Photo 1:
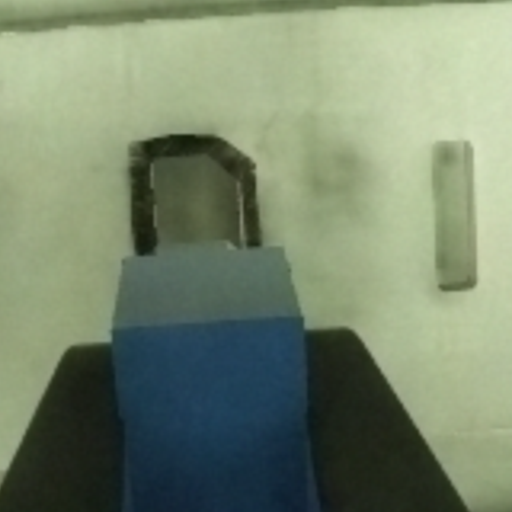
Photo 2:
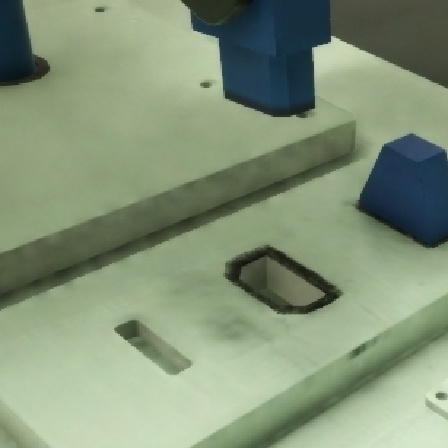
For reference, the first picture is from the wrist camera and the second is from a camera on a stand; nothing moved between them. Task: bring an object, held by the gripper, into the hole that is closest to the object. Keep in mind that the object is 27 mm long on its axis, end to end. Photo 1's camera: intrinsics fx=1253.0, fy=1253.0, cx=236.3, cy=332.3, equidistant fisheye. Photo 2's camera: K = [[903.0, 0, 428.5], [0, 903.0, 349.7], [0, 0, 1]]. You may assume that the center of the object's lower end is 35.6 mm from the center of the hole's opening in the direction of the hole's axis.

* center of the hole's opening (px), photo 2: [278, 281]
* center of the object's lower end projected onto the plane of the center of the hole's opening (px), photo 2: [269, 274]
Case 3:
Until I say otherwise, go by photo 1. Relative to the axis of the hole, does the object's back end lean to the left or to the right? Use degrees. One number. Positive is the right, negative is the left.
-1
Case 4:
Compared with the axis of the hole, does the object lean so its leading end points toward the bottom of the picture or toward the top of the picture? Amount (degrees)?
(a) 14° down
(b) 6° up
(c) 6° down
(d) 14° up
b
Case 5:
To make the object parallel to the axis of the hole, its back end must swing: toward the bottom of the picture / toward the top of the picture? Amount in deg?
up, 6°
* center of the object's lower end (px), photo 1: [210, 337]
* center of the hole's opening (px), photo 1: [200, 237]
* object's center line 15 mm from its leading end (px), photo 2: [258, 9]
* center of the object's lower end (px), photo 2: [265, 101]
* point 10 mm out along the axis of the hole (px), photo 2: [277, 237]
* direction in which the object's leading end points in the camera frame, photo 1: [-0.04, -0.33, 0.94]
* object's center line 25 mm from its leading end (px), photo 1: [217, 467]
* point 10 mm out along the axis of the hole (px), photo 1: [202, 252]
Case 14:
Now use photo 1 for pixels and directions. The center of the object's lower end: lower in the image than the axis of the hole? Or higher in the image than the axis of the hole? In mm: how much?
lower, 3 mm
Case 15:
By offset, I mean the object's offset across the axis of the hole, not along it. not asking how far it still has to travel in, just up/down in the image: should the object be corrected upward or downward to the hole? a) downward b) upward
b
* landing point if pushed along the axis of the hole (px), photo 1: [200, 263]
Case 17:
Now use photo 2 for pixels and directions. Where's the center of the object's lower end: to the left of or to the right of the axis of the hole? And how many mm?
left, 2 mm
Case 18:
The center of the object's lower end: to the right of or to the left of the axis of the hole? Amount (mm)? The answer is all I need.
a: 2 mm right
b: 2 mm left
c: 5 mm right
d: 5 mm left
b
